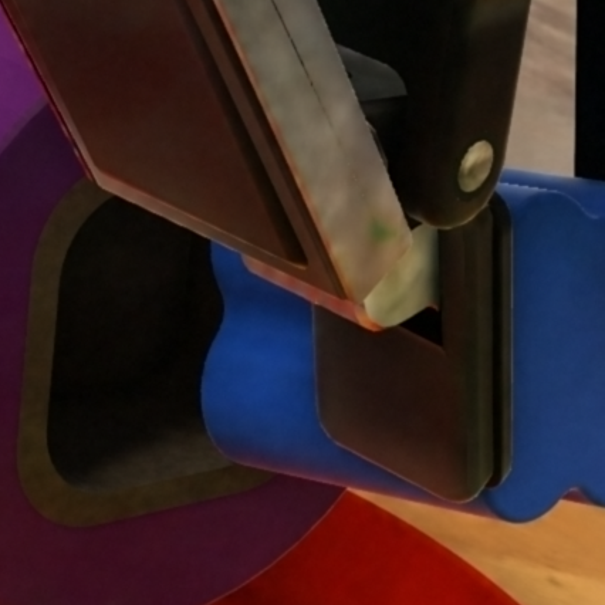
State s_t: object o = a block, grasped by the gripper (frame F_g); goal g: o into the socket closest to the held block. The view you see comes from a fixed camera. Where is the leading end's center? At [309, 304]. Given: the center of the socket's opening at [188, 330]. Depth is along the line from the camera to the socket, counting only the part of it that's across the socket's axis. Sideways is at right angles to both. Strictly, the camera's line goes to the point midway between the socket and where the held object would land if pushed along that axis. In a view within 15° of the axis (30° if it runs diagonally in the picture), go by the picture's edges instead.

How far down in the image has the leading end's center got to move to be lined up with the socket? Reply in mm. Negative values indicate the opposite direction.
9.3
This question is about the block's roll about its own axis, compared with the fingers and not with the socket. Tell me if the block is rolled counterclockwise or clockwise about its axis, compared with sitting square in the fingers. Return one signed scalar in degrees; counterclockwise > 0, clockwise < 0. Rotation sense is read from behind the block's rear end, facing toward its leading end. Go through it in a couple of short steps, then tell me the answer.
Across its leading end, its midline runs from [298, 458] to [320, 148]
Square in the fingers, that would run from [343, 437] to [273, 165]
So it's rolled about 26° clockwise
Answer: -26
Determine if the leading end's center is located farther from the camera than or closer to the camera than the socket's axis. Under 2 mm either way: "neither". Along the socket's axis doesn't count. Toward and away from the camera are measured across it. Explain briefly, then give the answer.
Leading end at [309, 304], socket at [188, 330]
Gap along the axis ≈ 5.8 mm
Pushed straight in, it lands at [278, 287]
Its miss has a component of 57.2 px farther from the camera
Scale that way ≈ 6.3 px/mm
Offset = 57.2 / 6.3 = 9.1 mm
Answer: Farther
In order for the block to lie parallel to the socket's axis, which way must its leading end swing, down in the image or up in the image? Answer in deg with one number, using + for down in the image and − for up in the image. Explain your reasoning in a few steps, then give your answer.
Leading end at [309, 304]
30 mm back along its center line: [516, 341]
If it were straight, that would be at [481, 399]
The difference has a component of 67.8 px up in the image
At about 9.17 px/mm, that's 67.8 / 9.17 = 7.4 mm
Its rear end leans asin(7.4 / 30) = 14° that way, so its leading end points down in the image
Answer: -14
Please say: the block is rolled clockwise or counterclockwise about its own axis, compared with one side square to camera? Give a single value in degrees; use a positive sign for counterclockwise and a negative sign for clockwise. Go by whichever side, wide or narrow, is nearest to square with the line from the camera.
9
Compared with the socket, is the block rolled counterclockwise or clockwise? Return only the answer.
Clockwise
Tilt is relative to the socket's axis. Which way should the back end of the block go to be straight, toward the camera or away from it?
Toward the camera, by 3°.
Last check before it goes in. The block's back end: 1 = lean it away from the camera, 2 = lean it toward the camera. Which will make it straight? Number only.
2
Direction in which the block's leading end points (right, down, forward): [-0.80, -0.16, 0.58]
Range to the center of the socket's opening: 40.1 cm
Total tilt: 15°
